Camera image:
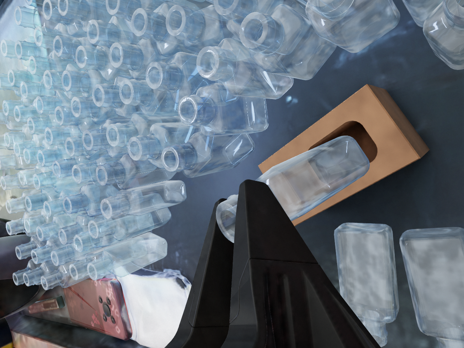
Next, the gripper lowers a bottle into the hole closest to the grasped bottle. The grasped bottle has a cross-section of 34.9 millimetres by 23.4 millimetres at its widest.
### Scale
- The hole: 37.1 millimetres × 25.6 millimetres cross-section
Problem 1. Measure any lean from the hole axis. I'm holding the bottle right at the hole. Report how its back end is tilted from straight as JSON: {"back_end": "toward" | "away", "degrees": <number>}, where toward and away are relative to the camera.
{"back_end": "away", "degrees": 15}

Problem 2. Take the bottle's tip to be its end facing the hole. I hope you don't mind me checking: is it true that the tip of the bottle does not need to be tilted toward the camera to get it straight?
Yes

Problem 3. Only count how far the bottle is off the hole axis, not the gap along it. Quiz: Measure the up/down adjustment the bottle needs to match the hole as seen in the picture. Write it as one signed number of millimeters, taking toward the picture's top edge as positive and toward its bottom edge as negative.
+5 mm

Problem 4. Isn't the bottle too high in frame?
No

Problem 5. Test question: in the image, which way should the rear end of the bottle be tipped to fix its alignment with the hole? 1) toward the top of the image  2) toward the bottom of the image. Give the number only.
1

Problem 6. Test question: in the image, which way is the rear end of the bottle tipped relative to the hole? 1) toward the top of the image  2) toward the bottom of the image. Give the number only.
2

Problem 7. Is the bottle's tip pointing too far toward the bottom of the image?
No
